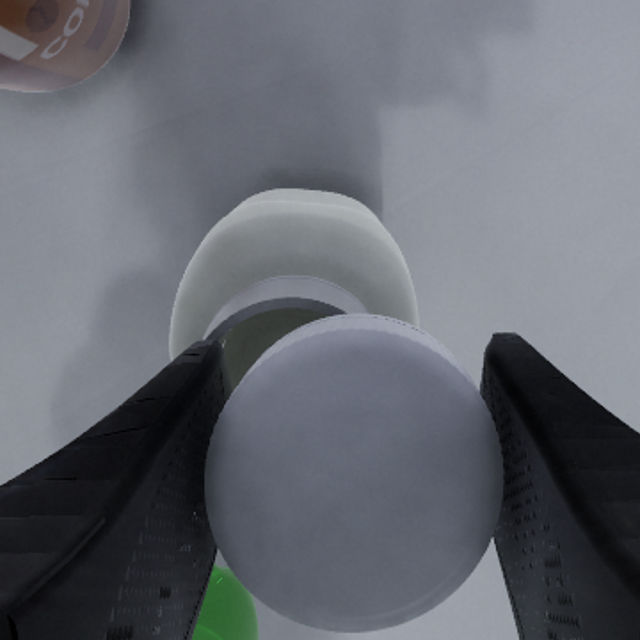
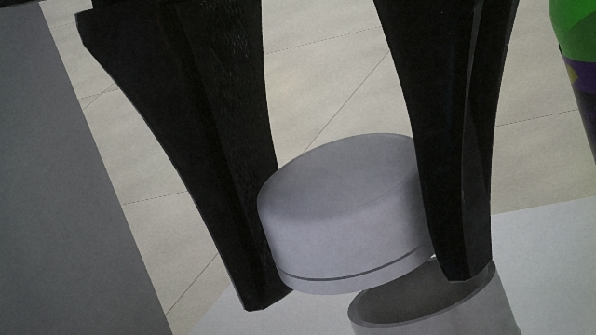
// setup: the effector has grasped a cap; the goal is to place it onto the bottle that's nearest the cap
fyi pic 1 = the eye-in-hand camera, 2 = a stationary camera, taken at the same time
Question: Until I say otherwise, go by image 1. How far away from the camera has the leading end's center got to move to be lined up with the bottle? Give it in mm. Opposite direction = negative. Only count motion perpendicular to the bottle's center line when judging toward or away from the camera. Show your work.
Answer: Image 1: leading end at [357, 445], bottle at [290, 399]
Image 2: leading end at [364, 244], bottle at [421, 289]
Let g be the gap along the axis, d the offset away from image 1's camera, and s the offset to the right in image 1
s ≈ 10.1 mm
In image 1 it looks 5.9 mm out along the axis: 0.32 g + 0.94 d - 0.12 s = 5.9
In image 2 it looks 13.2 mm out along the axis: 0.93 g + 0.35 d + 0.12 s = 13.2
Solving: g = 11.5 mm, d = 3.6 mm
Final answer: -3.6

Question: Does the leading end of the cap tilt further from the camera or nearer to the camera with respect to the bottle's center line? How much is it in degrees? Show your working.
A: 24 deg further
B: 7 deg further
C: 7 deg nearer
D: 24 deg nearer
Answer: Leading end at [357, 445]
10 mm back along its center line: [356, 465]
If it were straight, that would be at [361, 473]
The difference has a component of 8.6 px nearer to the camera
At about 7.16 px/mm, that's 8.6 / 7.16 = 1.2 mm
Its tail end leans asin(1.2 / 10) = 7° that way, so its leading end points further from the camera
Final answer: B
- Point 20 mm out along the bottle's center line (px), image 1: [285, 447]
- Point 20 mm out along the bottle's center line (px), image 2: [391, 205]
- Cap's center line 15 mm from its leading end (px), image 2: [343, 185]
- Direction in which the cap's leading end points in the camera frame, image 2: [0.30, 0.86, 0.42]
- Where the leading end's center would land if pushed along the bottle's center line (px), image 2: [381, 291]
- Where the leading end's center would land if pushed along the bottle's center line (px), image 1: [353, 418]

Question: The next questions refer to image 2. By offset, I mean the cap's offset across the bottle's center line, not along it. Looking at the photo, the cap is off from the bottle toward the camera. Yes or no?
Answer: No

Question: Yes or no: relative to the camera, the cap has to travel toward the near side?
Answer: Yes
